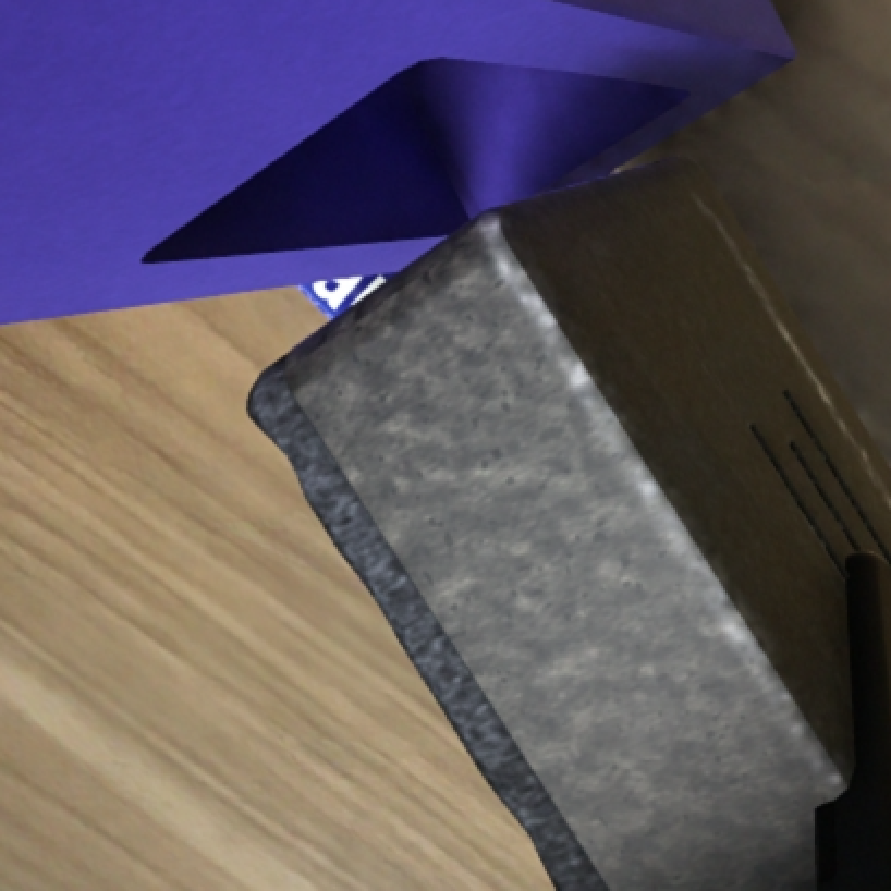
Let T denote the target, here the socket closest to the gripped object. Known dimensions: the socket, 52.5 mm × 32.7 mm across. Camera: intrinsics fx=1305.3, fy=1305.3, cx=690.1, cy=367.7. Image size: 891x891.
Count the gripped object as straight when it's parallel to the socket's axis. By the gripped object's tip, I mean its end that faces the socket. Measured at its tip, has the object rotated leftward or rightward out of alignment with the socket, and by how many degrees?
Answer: Leftward, 5.7°
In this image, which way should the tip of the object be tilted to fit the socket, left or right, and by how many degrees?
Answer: Right, 5.7 degrees
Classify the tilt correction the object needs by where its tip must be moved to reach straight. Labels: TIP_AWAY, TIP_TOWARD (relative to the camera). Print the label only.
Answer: TIP_AWAY
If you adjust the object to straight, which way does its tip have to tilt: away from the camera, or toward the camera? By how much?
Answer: Away from the camera, 4.0 degrees
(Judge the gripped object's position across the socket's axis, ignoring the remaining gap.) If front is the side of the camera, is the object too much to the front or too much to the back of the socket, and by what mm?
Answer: Too much to the back, 5 mm.
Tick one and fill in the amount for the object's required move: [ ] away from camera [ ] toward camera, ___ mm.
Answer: Toward camera, 5 mm
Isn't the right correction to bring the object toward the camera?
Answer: Yes
